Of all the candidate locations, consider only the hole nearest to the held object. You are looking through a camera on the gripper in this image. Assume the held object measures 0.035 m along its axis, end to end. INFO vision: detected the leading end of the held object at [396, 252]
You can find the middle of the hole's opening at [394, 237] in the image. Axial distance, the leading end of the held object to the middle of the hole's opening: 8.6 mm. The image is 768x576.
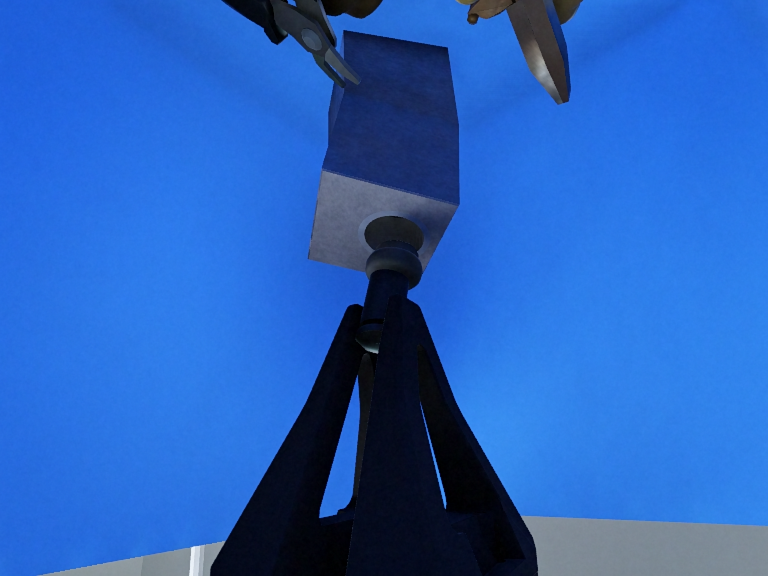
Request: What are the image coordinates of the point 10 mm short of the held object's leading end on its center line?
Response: [393, 275]
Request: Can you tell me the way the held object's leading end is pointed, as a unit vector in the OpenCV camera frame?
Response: [0.13, -0.80, 0.59]
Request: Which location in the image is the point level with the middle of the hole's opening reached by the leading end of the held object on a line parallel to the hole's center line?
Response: [398, 234]
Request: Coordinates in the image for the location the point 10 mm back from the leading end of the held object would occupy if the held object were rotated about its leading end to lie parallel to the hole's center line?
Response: [394, 275]
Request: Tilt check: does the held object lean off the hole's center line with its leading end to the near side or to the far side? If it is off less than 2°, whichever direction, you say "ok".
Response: ok
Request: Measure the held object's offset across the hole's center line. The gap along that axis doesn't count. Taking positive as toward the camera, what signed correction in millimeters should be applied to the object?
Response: -2.0 mm
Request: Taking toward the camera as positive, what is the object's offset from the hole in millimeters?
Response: 2.0 mm
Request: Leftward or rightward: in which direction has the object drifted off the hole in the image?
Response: Rightward
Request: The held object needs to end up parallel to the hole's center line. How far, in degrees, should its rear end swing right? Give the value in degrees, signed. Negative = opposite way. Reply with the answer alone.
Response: 1.5
